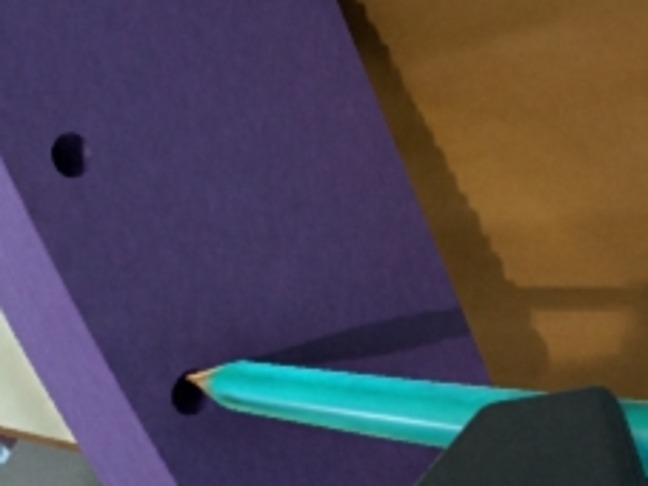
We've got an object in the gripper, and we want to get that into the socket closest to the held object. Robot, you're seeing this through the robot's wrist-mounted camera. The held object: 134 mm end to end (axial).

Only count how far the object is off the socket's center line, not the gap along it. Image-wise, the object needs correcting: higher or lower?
Lower
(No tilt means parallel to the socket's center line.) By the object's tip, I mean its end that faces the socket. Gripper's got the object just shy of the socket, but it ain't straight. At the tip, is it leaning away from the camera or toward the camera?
Away
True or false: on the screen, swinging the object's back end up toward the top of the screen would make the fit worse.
False
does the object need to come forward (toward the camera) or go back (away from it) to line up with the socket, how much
back, 1.6 mm
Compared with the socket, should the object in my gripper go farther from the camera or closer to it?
It should go farther from the camera.
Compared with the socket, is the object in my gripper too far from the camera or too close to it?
It's too close to the camera.
